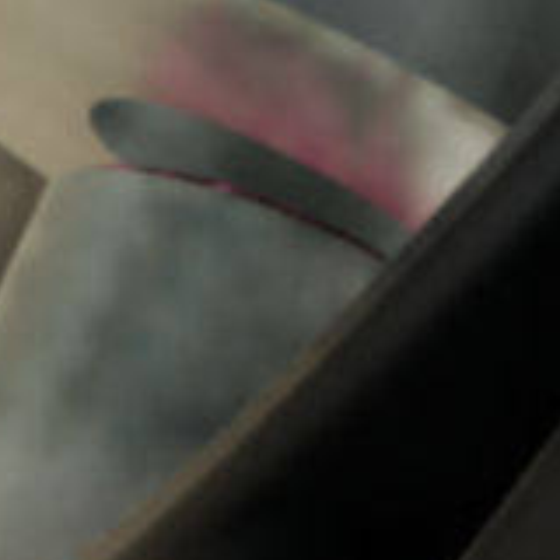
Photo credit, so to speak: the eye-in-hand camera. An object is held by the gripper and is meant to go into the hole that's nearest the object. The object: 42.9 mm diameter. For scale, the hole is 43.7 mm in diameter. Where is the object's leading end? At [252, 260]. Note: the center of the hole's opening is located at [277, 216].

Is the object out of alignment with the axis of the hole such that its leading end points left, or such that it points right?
left
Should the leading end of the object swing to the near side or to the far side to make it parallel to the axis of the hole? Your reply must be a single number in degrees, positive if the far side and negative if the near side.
-4
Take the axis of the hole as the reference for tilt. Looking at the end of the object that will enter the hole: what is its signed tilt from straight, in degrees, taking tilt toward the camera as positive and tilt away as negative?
-4°
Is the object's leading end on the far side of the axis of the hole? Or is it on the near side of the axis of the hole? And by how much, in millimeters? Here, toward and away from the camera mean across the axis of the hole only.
0 mm
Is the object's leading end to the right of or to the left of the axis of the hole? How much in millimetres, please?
0 mm
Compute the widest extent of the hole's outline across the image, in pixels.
436 px
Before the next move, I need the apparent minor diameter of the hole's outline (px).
103 px
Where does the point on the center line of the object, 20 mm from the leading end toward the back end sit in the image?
[175, 466]
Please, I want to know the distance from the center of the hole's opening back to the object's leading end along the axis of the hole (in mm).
5 mm
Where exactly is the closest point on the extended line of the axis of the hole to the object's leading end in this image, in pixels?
[254, 262]
